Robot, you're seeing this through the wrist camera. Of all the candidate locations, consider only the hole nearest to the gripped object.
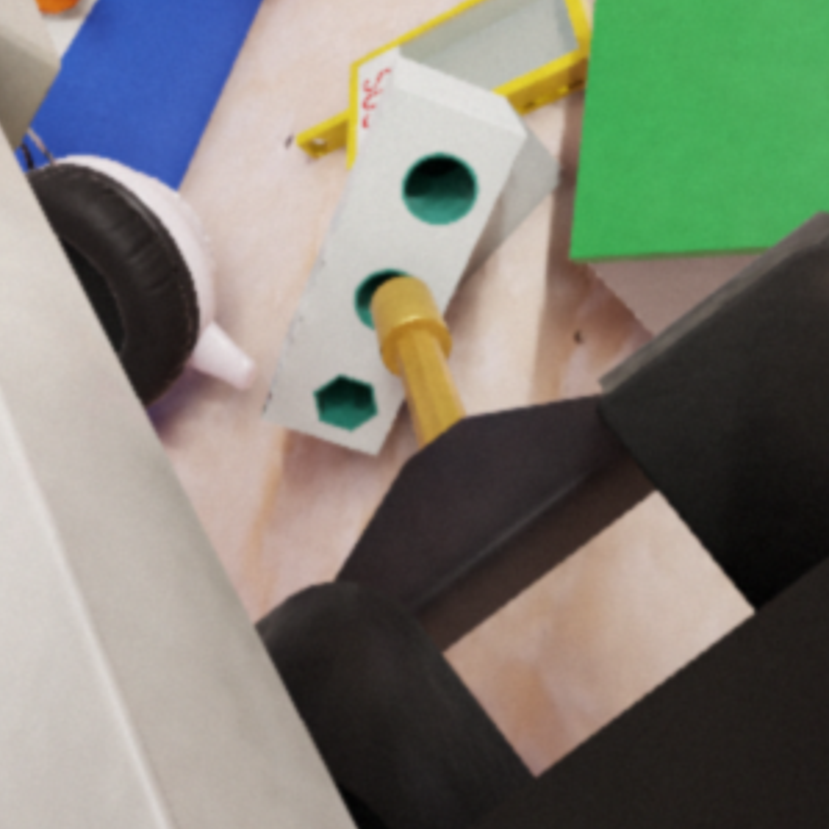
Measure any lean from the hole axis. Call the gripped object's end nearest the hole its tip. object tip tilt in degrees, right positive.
-10.0
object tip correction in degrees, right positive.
10.0
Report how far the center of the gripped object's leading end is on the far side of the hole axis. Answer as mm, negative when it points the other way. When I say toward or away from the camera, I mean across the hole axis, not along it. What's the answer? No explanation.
-8.1
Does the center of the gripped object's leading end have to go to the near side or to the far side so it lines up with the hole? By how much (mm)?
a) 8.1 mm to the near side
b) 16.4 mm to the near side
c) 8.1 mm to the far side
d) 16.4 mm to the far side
c
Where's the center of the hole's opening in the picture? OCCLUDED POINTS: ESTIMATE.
(390, 302)
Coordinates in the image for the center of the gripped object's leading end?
(401, 301)
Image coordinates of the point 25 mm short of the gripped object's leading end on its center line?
(419, 356)
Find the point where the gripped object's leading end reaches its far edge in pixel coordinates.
(400, 328)
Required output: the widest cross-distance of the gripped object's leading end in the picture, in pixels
62
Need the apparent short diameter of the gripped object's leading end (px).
54
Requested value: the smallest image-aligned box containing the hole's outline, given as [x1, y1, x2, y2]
[357, 272, 423, 330]
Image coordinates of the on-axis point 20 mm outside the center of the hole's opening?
(388, 341)
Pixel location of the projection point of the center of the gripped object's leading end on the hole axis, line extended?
(389, 328)
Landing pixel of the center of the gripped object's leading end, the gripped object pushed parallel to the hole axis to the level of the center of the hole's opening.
(401, 276)
